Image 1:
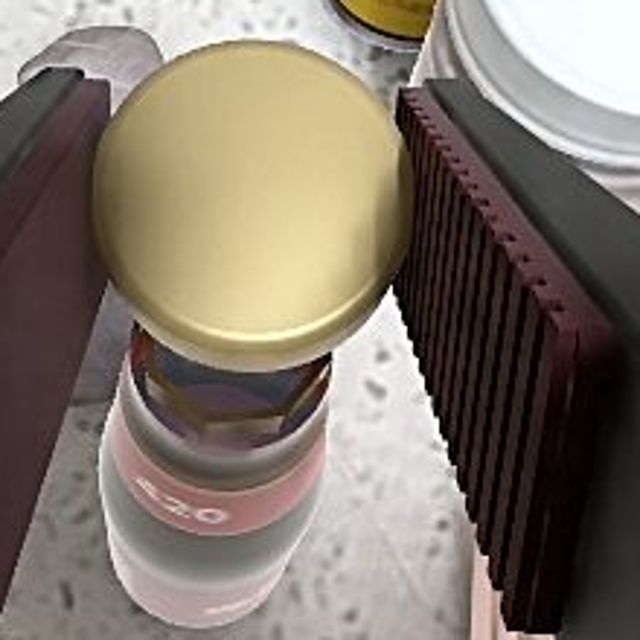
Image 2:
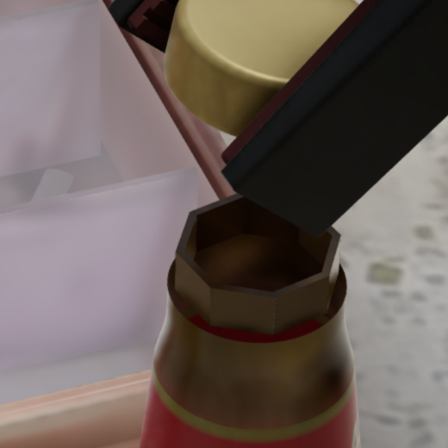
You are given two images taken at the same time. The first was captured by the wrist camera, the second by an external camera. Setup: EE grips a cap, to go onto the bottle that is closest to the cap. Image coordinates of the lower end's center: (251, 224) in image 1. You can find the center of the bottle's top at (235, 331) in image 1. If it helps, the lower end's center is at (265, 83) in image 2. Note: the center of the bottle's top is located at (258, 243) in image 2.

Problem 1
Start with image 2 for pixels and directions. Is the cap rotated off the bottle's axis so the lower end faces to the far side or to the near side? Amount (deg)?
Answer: Near side, 1.3°
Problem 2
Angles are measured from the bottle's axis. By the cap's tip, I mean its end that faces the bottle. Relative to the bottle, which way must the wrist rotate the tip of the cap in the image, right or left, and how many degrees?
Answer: Right, 9.6 degrees
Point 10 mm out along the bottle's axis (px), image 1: (240, 305)
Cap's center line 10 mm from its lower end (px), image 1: (253, 195)
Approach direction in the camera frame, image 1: [-0.09, 0.30, 0.95]
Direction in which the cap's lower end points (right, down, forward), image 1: [-0.03, 0.15, 0.99]
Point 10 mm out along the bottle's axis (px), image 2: (260, 197)
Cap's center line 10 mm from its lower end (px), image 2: (278, 32)
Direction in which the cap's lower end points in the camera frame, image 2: [-0.16, 0.76, 0.64]
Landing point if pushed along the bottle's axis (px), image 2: (258, 244)
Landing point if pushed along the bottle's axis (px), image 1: (233, 331)
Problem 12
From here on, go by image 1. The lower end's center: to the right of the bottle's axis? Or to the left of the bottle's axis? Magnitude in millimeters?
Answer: 0 mm
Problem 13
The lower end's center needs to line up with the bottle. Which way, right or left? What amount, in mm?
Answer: 0 mm
